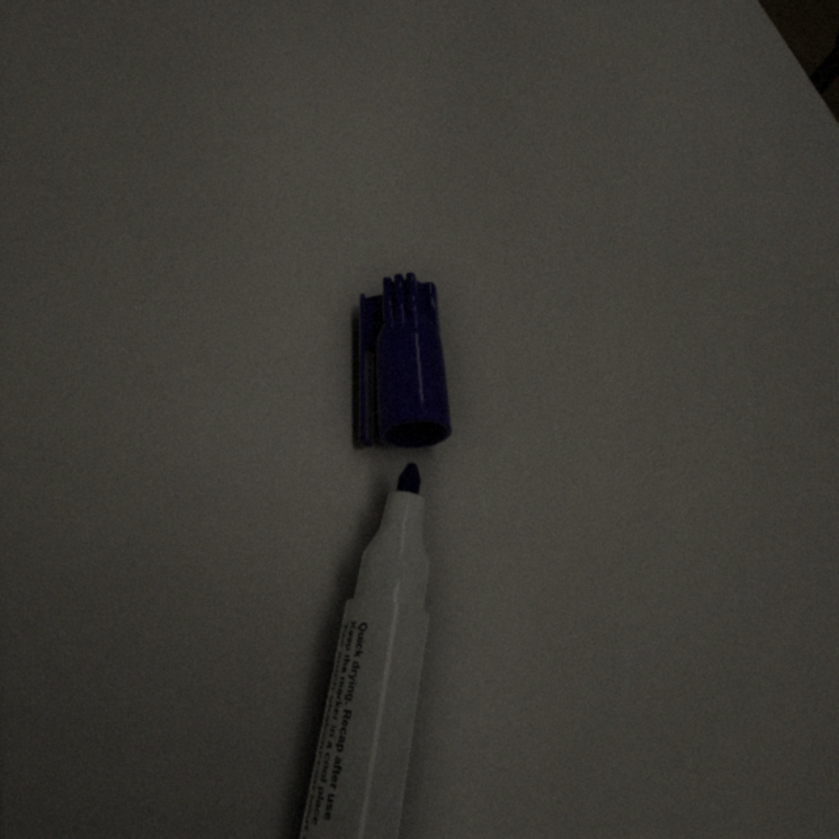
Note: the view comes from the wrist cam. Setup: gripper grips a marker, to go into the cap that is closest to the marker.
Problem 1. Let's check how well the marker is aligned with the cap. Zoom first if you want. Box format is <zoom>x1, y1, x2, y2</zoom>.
<zoom>240, 360, 520, 640</zoom>
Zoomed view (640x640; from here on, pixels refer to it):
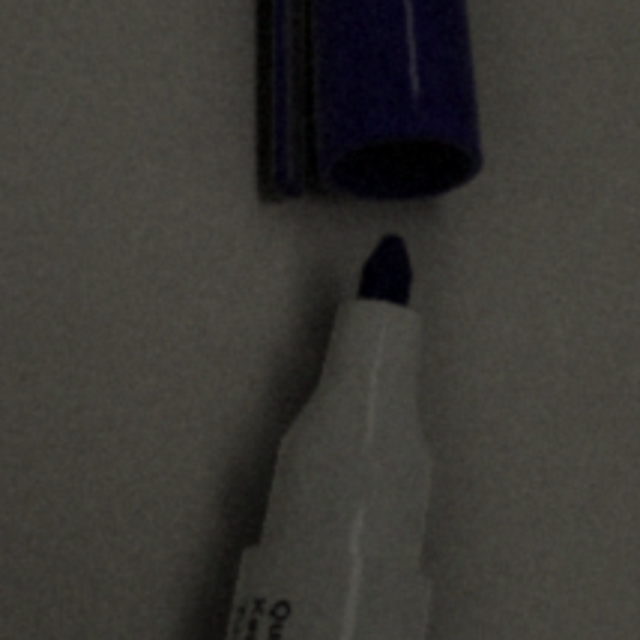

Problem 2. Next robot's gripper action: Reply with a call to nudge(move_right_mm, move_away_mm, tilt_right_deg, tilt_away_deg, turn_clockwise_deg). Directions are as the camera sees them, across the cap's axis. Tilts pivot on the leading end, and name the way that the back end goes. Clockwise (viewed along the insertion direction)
nudge(1.1, 5.7, 12, 2, 0)
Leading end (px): (393, 234)
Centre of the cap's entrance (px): (401, 170)
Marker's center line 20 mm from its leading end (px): (355, 460)
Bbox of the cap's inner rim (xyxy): [330, 139, 470, 198]
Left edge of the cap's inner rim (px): (330, 175)
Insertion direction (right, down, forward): [-0.07, -0.90, 0.43]
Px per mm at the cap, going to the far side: 4.4
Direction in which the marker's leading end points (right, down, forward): [0.15, -0.88, 0.45]
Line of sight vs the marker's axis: 67.6°
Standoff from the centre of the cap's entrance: 8.6 mm
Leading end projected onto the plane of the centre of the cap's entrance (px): (388, 145)
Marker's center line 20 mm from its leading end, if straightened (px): (409, 464)
